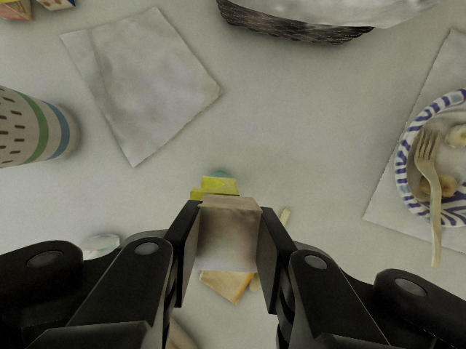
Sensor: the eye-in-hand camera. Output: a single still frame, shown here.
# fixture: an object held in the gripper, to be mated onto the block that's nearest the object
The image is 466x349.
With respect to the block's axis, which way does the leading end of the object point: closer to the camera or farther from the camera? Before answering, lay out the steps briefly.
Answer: If it were straight, the object would be seen about 22° from end-on
It's seen about 18° from end-on
Its rear end leans 22 - 18 = 4° closer to the camera, so its leading end points farther from the camera
Answer: Farther

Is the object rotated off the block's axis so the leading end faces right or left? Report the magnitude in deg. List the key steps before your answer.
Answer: Leading end at (226, 219)
20 mm back along its center line: (227, 232)
If it were straight, that would be at (226, 235)
The difference has a component of 0.2 px right
At about 2.11 px/mm, that's 0.2 / 2.11 = 0.1 mm
Its rear end leans asin(0.1 / 20) = 0° that way
Answer: 0 deg

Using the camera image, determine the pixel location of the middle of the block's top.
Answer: (213, 216)

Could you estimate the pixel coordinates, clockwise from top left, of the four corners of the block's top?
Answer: (190, 190), (240, 194), (235, 241), (187, 238)

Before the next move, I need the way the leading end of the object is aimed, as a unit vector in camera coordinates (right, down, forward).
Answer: [-0.04, -0.08, 1.00]

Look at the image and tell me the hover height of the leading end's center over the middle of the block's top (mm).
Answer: 4.1 mm

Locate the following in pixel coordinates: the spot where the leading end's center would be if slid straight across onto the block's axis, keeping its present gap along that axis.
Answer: (213, 219)

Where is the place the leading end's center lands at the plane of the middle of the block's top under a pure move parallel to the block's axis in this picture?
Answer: (226, 216)
